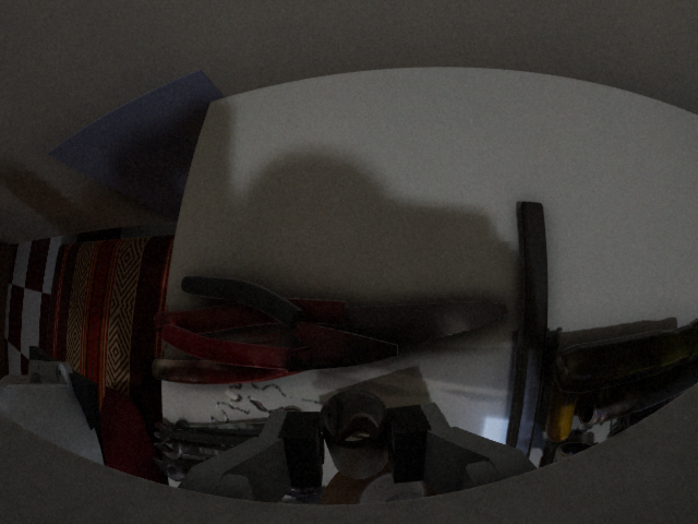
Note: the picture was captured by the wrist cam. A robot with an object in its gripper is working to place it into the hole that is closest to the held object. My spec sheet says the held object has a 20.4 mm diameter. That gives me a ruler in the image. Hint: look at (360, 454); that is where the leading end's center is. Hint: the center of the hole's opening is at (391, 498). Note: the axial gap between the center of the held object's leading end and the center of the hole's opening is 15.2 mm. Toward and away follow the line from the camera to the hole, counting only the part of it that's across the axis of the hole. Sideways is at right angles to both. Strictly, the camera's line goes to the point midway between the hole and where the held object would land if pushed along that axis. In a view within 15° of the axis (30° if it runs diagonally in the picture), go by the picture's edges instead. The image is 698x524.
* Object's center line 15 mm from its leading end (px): (356, 434)
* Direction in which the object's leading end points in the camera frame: [0.11, 0.88, 0.47]
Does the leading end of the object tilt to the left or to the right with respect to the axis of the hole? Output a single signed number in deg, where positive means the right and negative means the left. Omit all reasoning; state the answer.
-8.8
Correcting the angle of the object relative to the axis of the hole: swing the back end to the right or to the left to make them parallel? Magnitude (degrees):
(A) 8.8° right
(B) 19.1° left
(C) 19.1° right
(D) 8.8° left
D
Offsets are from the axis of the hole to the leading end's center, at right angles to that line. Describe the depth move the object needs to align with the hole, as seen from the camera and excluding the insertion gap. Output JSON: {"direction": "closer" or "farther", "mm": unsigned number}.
{"direction": "closer", "mm": 13.7}
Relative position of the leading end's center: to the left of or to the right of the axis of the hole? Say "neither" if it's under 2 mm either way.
neither
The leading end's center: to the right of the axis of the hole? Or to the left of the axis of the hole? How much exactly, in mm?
0.2 mm left
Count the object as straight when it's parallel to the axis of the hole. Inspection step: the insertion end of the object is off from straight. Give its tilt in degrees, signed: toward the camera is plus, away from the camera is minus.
-20.1°
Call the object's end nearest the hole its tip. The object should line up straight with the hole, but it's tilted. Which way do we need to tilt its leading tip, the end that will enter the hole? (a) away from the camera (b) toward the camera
b
